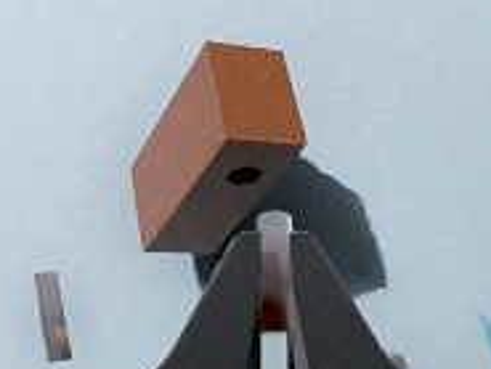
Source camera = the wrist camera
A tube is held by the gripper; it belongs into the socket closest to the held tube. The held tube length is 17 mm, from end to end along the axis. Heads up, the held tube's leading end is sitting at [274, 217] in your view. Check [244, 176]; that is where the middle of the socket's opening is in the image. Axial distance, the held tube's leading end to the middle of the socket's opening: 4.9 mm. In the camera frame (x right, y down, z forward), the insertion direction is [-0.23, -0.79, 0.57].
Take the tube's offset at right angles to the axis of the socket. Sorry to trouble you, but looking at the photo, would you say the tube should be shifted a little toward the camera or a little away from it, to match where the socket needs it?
toward

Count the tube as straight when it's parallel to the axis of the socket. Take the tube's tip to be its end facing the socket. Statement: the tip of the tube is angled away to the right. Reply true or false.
true

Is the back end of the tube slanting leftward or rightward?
It slants leftward.

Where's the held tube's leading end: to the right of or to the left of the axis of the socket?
Right
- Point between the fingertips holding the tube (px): [274, 265]
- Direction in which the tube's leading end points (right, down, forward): [-0.02, -0.81, 0.59]
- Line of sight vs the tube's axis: 65°
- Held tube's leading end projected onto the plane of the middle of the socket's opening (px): [267, 188]
